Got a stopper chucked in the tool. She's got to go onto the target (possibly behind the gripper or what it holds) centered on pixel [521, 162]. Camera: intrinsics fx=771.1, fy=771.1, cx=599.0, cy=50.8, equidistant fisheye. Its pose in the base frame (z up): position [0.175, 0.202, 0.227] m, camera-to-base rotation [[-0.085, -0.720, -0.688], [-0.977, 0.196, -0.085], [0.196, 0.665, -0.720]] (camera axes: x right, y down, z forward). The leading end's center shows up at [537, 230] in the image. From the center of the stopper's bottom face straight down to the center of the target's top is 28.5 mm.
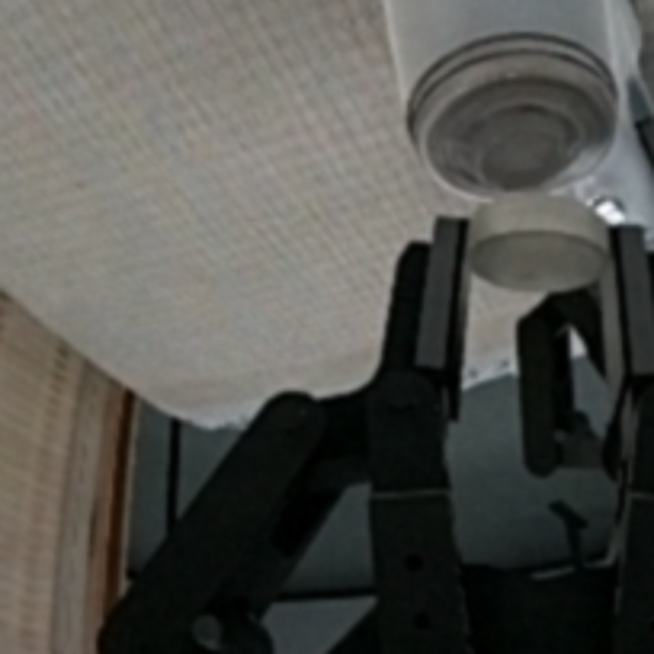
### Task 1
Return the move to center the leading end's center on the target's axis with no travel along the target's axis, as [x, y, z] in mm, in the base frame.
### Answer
[-11.2, 1.6, 0.0]

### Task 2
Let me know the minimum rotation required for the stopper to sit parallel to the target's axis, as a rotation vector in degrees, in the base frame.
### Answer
[10, 4, 0]

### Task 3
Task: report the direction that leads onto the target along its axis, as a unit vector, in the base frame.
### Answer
[0.00, 0.00, -1.00]

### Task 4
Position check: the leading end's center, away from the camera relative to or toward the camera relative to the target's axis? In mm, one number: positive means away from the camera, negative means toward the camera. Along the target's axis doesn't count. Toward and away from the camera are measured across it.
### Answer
-11.3

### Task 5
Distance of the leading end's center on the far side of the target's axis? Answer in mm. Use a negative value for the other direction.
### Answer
-11.3

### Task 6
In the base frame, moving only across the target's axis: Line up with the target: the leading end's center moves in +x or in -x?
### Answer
-x

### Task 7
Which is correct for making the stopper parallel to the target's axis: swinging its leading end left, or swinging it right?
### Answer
Left

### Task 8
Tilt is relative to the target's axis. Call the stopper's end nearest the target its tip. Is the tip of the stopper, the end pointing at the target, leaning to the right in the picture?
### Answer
Yes

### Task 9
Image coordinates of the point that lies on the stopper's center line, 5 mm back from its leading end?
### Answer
[537, 250]

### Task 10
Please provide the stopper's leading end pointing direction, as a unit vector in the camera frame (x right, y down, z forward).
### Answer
[-0.03, -0.74, 0.67]

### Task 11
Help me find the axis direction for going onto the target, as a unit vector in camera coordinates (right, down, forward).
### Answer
[-0.20, -0.67, 0.72]

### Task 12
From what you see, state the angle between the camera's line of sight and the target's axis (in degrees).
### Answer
50.7°

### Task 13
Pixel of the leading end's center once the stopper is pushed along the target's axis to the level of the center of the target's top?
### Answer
[520, 132]

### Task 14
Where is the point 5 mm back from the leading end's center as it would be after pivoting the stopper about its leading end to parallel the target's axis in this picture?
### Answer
[541, 249]

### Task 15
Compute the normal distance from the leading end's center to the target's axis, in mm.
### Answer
11.4 mm
